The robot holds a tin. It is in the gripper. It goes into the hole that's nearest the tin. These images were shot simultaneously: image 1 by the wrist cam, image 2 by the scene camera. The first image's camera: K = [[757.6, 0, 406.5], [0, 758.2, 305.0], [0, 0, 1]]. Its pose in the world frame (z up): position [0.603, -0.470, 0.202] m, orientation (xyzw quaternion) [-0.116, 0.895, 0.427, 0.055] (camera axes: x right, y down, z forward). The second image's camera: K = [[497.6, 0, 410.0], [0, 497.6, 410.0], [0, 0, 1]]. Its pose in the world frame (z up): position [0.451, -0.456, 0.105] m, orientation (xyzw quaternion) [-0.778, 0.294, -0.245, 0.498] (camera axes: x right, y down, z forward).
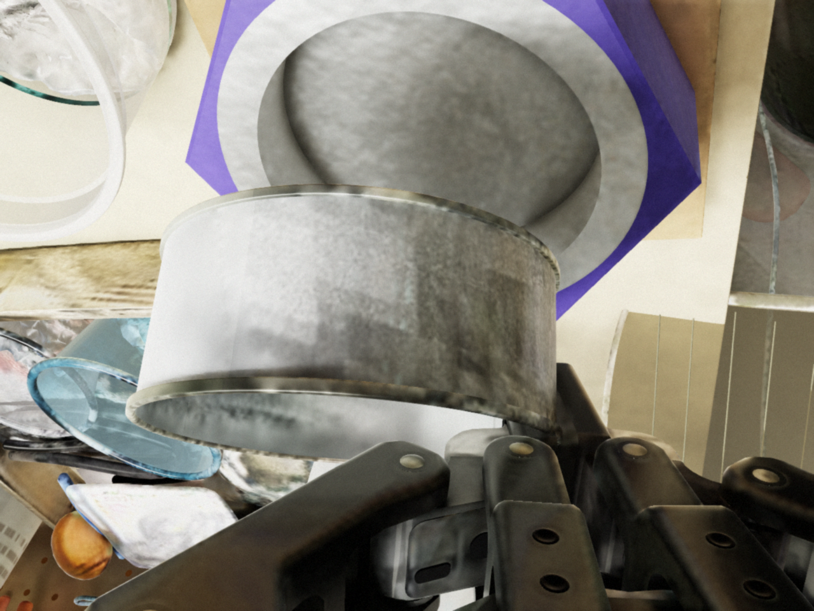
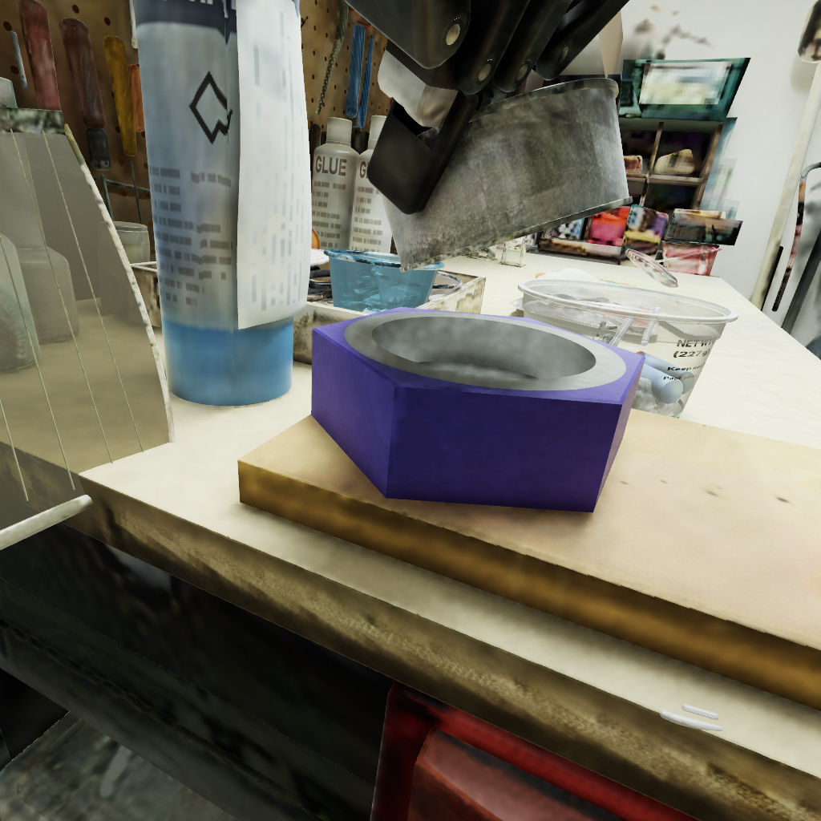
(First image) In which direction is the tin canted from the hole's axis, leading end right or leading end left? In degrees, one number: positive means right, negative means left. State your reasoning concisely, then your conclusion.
Leading end at x=362, y=274
30 mm back along its center line: x=350, y=410
If it were straight, that would be at x=325, y=387
The difference has a component of 30.0 px right
At about 5.04 px/mm, that's 30.0 / 5.04 = 6.0 mm
Its back end leans asin(6.0 / 30) = 12° that way, so its leading end points left
Final answer: -12
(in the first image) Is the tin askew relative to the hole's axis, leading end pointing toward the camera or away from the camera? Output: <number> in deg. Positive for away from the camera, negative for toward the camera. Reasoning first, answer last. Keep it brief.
If it were straight, the tin would be seen about 50° from end-on
It's seen about 69° from end-on
Its back end leans 69 - 50 = 19° away from the camera, so its leading end points toward the camera
Final answer: -19
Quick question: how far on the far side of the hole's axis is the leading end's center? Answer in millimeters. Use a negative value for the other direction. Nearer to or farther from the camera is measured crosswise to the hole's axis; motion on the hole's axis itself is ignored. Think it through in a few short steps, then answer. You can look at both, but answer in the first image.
The first image: leading end at x=362, y=274, hole at x=423, y=173
The second image: leading end at x=509, y=240, hole at x=481, y=341
Let g be the gap along the axis, d the offset away from the first image's camera, and s the offset to the right in the first image
s ≈ -6.8 mm
In the first image it looks 24.4 mm out along the axis: 0.66 g + 0.75 d + 0.02 s = 24.4
In the second image it looks 38.0 mm out along the axis: 0.97 g + 0.15 d - 0.19 s = 38.0
Solving: g = 37.9 mm, d = -0.7 mm
Final answer: -0.7
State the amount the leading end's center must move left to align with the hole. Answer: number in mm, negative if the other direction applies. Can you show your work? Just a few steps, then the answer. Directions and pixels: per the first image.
Leading end at x=362, y=274, hole at x=423, y=173
Gap along the axis ≈ 37.9 mm
Pushed straight in, it lands at x=398, y=163
Its miss has a component of 27.5 px left
Scale that way ≈ 4.01 px/mm
Offset = 27.5 / 4.01 = 6.9 mm
Final answer: -6.9
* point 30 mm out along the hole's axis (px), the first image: x=399, y=259
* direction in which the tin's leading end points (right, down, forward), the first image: [0.06, -0.94, 0.32]
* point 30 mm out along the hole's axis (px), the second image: x=493, y=262
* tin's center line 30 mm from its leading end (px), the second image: x=490, y=153
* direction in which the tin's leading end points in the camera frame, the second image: [0.28, 0.92, 0.27]
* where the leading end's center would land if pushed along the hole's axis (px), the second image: x=494, y=340
